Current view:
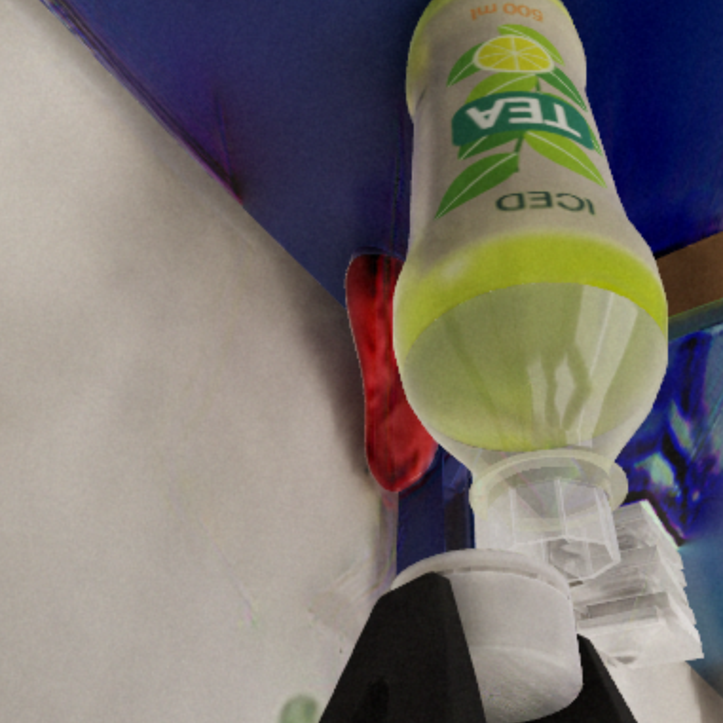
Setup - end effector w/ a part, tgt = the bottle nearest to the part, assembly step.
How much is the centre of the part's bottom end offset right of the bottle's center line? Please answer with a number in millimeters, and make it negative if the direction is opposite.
-14.5
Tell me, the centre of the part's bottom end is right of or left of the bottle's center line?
Left
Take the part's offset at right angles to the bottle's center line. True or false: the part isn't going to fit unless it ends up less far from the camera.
False
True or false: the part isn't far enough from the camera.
True
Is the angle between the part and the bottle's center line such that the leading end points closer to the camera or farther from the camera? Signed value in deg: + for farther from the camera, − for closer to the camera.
+9
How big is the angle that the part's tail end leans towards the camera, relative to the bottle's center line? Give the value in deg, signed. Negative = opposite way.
+9
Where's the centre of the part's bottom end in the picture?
[479, 598]
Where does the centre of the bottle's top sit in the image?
[556, 562]
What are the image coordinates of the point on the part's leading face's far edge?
[486, 638]
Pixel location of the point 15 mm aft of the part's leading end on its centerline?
[482, 688]
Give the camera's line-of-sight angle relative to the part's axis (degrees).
62°
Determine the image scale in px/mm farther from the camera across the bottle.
2.0
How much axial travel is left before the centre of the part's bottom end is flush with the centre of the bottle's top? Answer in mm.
9.2 mm
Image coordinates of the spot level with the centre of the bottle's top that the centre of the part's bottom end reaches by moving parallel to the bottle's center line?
[476, 547]
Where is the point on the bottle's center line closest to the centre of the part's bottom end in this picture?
[563, 611]
